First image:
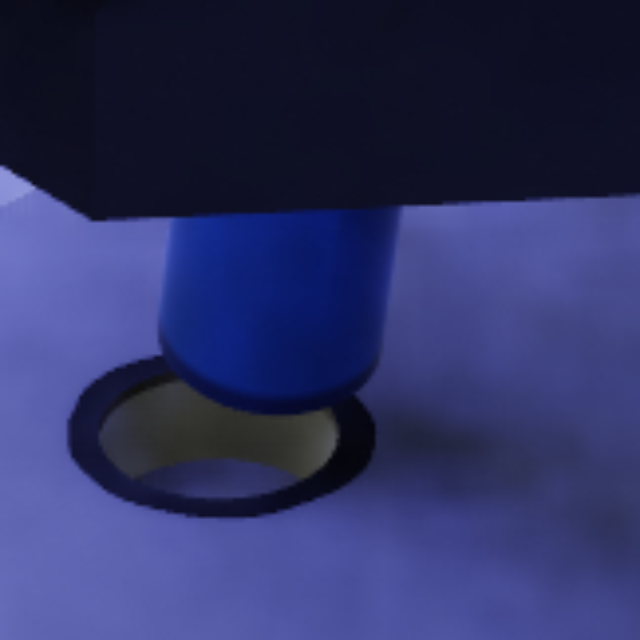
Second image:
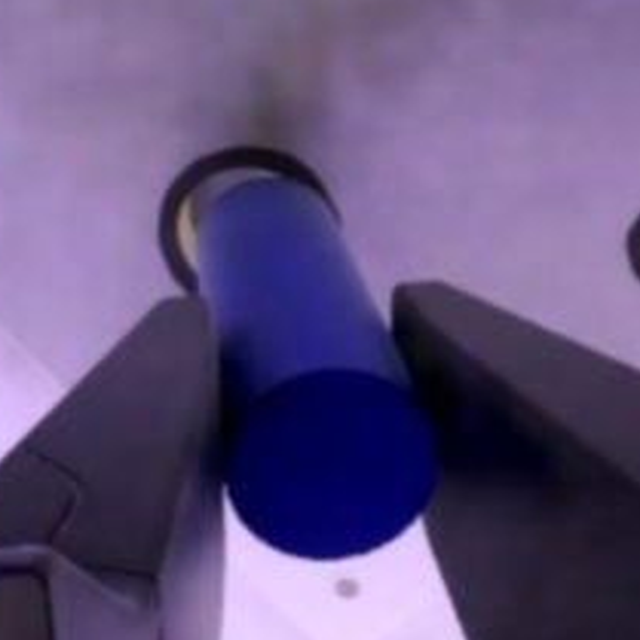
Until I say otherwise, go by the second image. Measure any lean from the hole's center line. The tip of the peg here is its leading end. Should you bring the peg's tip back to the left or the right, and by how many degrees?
The right, 10.6°
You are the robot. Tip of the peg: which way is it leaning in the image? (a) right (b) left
b
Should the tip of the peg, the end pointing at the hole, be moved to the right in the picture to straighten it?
Yes
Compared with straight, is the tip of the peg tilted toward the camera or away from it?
The tip is tilted 7.4° away from the camera.
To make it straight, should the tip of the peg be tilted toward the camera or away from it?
The tip should be tilted 7.4° toward the camera.
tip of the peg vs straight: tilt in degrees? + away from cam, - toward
+7.4°
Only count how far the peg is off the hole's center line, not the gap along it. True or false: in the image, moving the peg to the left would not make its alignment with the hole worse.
True
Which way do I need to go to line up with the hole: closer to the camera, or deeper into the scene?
Deeper into the scene.
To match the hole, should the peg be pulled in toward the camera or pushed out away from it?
Pushed out
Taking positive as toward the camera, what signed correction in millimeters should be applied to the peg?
-4.1 mm
